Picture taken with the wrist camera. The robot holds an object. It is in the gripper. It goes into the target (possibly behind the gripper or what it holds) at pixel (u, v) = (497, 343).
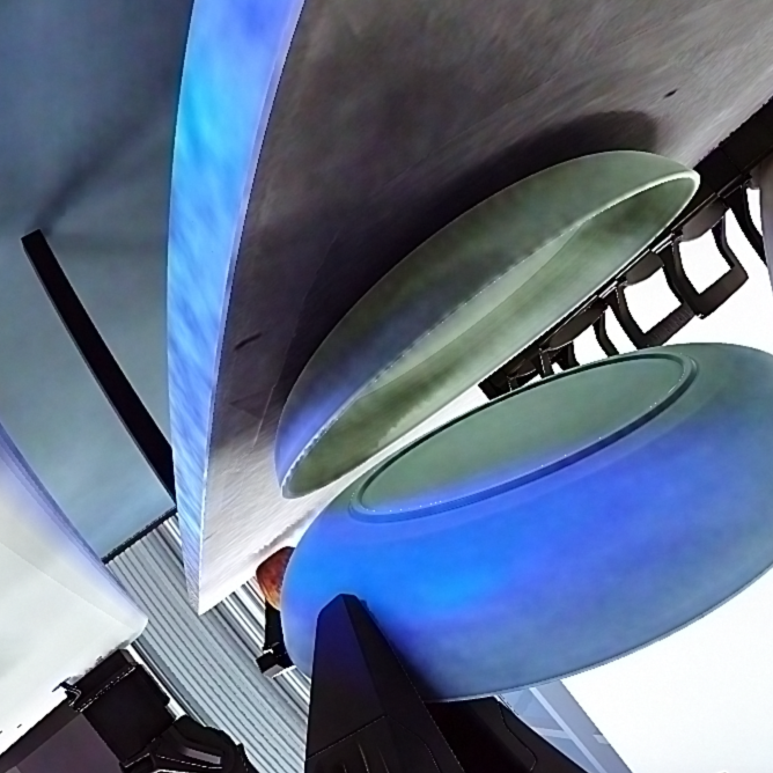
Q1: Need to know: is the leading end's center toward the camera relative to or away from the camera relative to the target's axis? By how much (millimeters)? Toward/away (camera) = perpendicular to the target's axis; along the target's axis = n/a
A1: Hard to tell from this view: probably between 42.0 mm toward and 26.0 mm toward. A closer look or another angle would help.

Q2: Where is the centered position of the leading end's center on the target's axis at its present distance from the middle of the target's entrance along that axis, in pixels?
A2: [541, 400]

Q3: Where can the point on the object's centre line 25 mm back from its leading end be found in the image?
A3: [544, 487]

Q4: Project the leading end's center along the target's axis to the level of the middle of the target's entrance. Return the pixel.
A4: [464, 354]

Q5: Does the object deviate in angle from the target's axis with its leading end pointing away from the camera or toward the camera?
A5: Toward

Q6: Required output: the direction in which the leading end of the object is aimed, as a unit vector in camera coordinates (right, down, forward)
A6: [-0.42, -0.86, -0.28]

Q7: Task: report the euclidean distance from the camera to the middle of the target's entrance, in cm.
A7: 22.2 cm

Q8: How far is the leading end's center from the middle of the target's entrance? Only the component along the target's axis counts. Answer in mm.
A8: 27.6 mm

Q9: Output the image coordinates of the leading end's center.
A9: [516, 420]

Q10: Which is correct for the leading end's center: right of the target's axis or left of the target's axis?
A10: Left

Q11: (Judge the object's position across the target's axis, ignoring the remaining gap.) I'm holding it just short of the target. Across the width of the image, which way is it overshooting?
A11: To the left.

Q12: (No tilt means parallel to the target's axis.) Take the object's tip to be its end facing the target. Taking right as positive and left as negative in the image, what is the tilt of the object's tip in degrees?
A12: 14°

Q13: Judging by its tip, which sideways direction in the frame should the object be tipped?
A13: Left

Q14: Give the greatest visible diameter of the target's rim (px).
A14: 512 px

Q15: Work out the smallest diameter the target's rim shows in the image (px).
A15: 70 px
